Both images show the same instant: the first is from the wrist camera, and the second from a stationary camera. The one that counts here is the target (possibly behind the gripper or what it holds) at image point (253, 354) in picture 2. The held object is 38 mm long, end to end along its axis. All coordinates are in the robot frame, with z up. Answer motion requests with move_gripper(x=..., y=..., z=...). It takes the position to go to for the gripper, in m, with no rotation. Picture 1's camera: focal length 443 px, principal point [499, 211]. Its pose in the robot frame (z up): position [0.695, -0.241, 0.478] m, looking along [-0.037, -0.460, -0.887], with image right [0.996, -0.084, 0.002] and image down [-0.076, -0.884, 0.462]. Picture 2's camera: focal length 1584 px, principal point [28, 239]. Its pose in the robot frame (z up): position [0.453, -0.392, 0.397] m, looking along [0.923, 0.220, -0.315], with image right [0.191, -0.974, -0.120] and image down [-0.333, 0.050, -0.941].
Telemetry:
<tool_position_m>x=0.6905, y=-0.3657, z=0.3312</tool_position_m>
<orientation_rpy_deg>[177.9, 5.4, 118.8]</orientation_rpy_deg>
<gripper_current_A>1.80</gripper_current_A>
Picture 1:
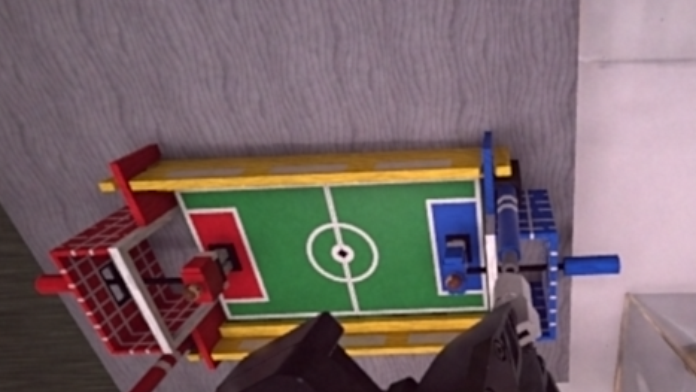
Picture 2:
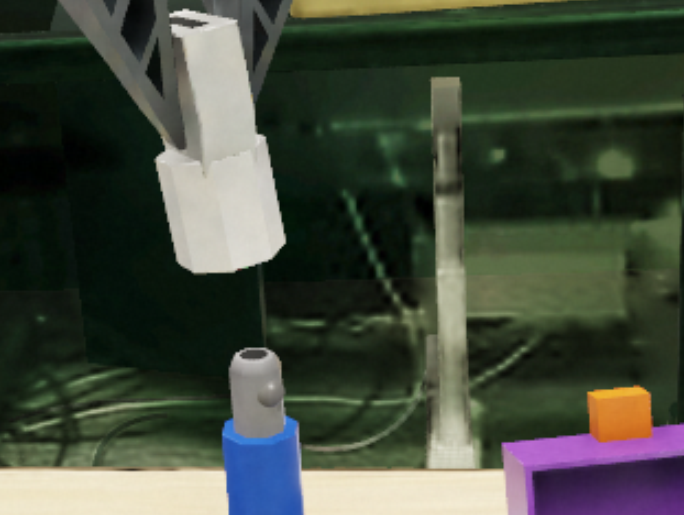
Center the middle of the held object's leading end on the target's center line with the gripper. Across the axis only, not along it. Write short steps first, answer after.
Now at x=0.6905, y=-0.3657, z=0.3312
Move by x=-0.0001, y=-0.0022, z=0.0000
x: 0.6905 - 0.0001 = 0.6904
y: -0.3657 - 0.0022 = -0.3679
z: 0.3312 + 0.0000 = 0.3312
Final answer: move_gripper(x=0.6904, y=-0.3679, z=0.3312)
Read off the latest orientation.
[177.9, 5.4, 118.8]
